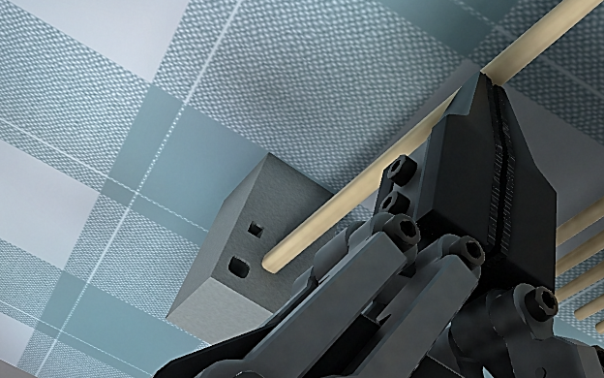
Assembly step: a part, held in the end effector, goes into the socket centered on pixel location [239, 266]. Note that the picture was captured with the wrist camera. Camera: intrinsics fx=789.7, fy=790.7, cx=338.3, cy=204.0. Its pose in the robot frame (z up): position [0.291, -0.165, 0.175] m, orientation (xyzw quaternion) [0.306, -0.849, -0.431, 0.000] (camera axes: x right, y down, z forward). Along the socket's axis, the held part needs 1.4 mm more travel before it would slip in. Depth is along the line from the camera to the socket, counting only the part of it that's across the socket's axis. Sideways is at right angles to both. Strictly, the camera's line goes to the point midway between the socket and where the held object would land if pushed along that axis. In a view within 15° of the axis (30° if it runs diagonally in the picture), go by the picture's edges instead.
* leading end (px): (269,264)
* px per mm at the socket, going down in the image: 3.3
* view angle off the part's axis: 42°
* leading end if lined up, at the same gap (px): (241,265)
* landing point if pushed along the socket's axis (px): (267,266)
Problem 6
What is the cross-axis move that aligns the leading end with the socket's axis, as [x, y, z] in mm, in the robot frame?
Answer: [8.2, 0.0, 5.4]
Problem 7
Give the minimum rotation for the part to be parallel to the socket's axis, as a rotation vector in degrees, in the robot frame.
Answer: [-5, 0, 2]
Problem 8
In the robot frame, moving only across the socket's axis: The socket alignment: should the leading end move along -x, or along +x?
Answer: +x
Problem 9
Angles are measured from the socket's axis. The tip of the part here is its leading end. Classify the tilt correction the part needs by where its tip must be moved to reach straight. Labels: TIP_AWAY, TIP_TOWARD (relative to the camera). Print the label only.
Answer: TIP_AWAY
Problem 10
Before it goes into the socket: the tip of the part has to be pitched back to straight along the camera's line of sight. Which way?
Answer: Away from the lens
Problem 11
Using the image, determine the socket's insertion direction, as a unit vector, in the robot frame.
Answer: [0.00, 1.00, 0.00]
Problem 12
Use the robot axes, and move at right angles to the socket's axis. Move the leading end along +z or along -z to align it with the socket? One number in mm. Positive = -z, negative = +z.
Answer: -5
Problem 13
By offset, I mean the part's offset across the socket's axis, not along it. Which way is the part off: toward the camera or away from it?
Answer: Away from the camera, 8 mm.
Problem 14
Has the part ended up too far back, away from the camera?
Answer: Yes
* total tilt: 6°
